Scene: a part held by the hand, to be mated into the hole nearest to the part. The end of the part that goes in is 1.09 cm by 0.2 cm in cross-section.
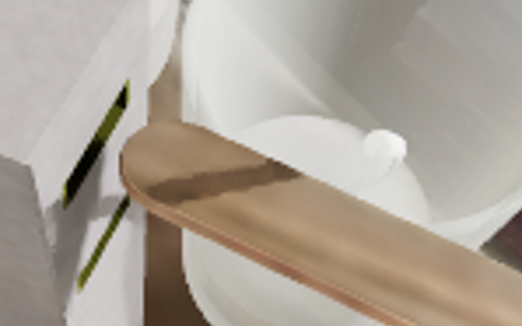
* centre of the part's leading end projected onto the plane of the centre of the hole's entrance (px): (95, 130)
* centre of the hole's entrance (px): (97, 143)
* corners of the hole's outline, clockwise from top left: (126, 82), (126, 107), (68, 205), (64, 184)
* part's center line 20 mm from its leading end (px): (313, 232)
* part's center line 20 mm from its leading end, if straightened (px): (318, 223)

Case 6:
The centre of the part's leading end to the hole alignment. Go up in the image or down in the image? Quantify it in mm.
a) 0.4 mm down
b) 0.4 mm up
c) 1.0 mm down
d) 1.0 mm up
c
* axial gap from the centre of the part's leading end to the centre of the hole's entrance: 3.3 mm
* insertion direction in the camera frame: [-0.92, -0.38, 0.05]

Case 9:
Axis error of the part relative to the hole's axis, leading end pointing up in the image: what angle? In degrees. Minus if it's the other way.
+3

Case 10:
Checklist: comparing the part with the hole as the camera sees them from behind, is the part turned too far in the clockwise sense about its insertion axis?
Yes

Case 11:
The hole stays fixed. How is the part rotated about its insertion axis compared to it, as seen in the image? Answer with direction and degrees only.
clockwise 8 degrees
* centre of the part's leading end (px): (126, 143)

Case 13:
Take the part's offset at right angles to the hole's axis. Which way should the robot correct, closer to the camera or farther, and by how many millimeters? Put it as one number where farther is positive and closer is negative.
+2.3 mm

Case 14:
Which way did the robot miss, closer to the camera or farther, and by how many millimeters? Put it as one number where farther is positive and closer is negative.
-2.3 mm

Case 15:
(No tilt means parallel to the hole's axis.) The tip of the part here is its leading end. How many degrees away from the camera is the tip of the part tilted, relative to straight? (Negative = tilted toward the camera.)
5°

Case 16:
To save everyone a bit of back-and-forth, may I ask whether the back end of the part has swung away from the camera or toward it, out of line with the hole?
Toward
